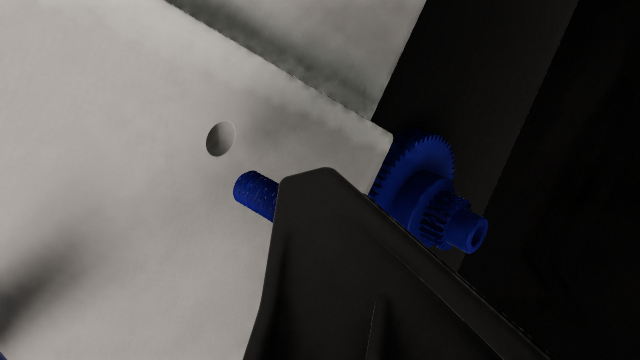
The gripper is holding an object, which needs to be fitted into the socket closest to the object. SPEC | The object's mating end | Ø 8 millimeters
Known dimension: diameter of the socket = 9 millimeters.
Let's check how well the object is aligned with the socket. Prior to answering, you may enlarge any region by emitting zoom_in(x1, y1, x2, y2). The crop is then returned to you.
zoom_in(150, 80, 320, 250)
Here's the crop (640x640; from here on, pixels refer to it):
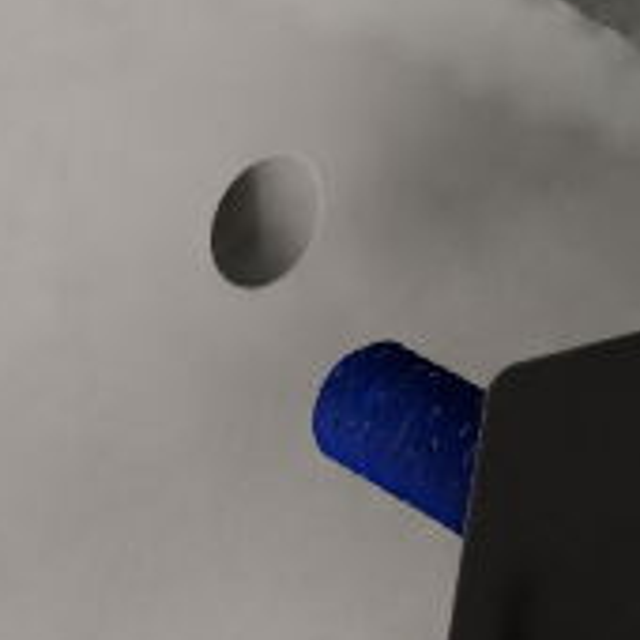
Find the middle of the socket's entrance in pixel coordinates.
x=268, y=222
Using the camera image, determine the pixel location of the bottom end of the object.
x=362, y=399
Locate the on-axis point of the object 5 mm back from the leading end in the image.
x=417, y=430
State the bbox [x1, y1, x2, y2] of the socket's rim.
[213, 157, 321, 287]
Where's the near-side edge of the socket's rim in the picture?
x=224, y=197
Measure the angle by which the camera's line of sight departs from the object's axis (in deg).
49°
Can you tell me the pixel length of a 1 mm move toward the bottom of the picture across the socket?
15.2
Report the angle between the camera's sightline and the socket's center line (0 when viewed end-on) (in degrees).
45°
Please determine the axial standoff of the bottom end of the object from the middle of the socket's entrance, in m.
0.017 m
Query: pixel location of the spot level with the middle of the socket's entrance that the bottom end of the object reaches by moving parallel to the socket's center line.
x=182, y=297
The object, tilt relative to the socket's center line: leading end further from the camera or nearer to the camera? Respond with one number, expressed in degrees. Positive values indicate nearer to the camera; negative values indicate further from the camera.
0
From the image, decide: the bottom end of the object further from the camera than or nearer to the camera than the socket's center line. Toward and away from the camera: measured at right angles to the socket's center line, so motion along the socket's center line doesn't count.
nearer
